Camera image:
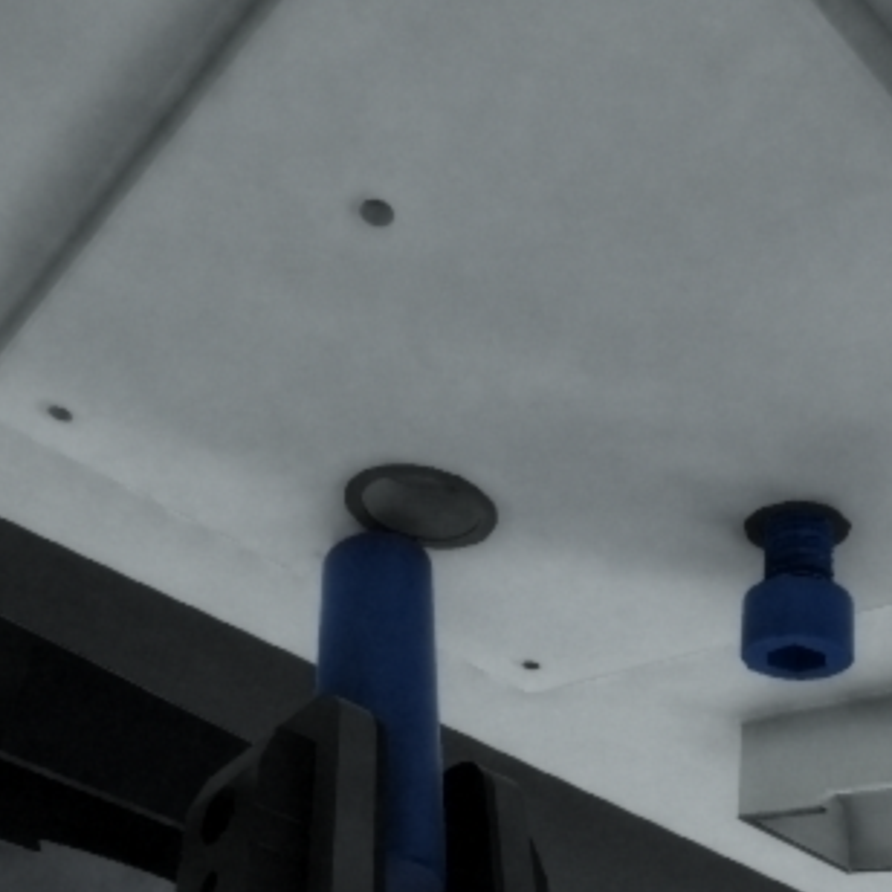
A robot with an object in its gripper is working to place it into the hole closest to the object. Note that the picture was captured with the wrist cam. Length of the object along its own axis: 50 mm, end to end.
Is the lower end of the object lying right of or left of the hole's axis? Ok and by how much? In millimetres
Left, 4.2 mm
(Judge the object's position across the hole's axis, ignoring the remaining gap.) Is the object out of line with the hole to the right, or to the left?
left
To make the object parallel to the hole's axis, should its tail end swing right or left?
Left
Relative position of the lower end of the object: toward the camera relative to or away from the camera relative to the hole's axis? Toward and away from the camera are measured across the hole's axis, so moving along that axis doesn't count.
Away
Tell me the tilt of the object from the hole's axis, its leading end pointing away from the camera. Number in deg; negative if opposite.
17
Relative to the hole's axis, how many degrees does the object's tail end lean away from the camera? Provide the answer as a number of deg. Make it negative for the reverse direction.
-17
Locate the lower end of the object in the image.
(377, 568)
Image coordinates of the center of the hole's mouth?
(420, 509)
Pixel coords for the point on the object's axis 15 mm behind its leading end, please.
(378, 647)
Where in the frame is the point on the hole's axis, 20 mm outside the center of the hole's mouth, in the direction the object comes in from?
(393, 638)
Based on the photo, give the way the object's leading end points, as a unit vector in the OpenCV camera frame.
[-0.02, -0.73, 0.68]
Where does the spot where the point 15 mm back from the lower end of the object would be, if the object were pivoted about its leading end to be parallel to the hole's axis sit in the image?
(356, 661)
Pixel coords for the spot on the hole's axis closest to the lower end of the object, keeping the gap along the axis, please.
(413, 541)
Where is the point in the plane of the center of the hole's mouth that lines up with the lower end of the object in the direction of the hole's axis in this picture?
(384, 537)
